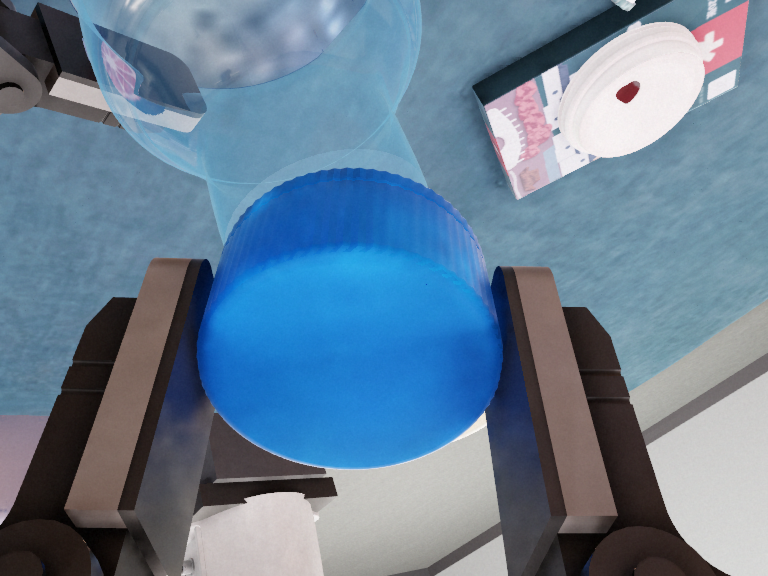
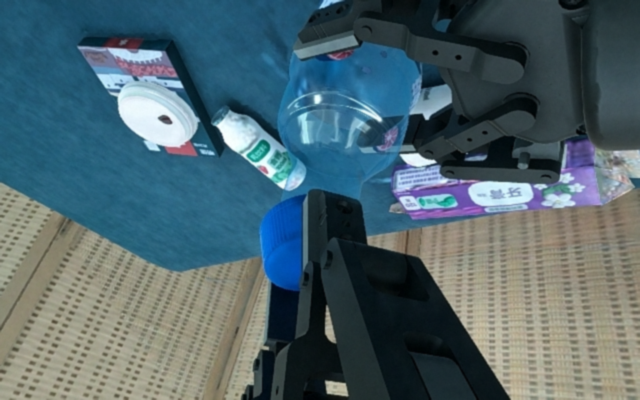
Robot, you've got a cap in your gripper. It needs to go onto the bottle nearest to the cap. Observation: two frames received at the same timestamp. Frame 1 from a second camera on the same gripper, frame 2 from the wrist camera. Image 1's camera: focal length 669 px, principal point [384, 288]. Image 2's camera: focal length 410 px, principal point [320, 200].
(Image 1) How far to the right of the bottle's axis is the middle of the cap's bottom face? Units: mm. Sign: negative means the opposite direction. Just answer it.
0

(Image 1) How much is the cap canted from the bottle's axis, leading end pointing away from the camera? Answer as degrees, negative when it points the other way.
22

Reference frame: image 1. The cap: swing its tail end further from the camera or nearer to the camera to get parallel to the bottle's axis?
Further

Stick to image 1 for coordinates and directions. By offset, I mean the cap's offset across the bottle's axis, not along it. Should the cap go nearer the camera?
Yes

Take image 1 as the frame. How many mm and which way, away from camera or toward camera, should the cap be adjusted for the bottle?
2 mm toward the camera.

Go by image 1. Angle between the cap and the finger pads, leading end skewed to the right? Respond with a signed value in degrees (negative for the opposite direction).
0
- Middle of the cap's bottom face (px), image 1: [353, 285]
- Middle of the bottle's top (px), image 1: [331, 229]
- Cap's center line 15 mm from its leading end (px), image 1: [351, 351]
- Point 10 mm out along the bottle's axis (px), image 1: [349, 278]
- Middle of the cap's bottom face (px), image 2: [307, 226]
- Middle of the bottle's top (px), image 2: [317, 208]
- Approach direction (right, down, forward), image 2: [0.22, -0.82, 0.53]
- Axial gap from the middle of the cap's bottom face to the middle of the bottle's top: 10 mm
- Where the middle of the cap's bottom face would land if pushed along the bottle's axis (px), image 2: [312, 207]
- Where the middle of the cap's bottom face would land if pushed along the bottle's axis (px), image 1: [335, 237]

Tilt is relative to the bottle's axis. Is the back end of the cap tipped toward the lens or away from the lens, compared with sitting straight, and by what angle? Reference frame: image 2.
Toward the lens, 15°
